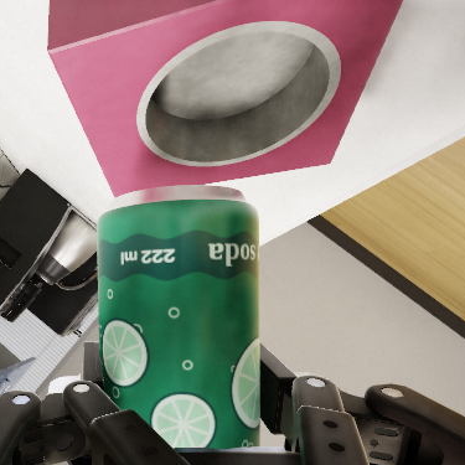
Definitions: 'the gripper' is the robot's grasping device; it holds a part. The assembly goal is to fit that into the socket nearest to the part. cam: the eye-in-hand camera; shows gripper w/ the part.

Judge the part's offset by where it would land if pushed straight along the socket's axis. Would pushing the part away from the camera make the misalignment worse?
Yes

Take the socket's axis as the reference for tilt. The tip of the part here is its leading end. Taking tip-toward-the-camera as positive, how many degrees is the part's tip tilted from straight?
18 degrees

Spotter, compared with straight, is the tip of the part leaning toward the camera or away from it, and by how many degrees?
Toward the camera, 18°

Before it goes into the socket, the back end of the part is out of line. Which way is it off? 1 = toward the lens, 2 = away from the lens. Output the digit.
2

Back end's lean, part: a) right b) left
b

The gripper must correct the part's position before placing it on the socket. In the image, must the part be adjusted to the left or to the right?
To the right

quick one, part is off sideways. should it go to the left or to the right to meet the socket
to the right

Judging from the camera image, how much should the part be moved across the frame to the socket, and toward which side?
22.9 mm toward the right
